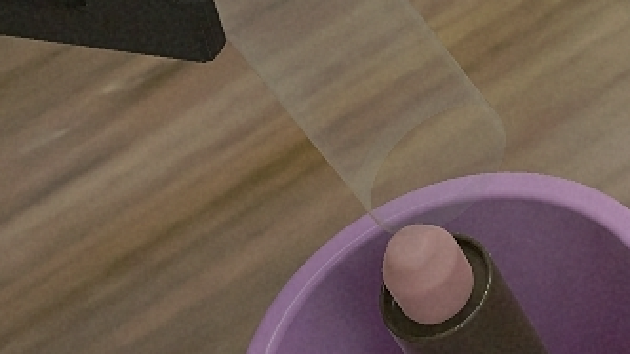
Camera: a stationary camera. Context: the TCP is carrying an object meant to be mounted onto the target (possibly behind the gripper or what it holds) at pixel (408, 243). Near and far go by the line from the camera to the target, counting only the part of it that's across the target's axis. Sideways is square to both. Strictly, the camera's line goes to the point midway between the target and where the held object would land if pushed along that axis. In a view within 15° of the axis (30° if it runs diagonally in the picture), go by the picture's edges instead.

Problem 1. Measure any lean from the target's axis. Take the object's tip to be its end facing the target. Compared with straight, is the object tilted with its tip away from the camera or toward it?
It's tilted with its tip toward the camera.
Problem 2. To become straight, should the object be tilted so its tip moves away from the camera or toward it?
It should be tilted so its tip moves away from the camera.
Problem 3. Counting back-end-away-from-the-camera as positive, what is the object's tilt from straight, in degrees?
11.8 degrees
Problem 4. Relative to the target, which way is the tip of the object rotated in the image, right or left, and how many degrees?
Right, 5.1 degrees
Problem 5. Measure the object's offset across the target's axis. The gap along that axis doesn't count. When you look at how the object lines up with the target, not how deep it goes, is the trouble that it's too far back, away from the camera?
Yes
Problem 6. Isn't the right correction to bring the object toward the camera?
Yes
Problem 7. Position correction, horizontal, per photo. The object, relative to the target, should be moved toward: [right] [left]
Left
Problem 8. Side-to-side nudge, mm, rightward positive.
-8.0 mm
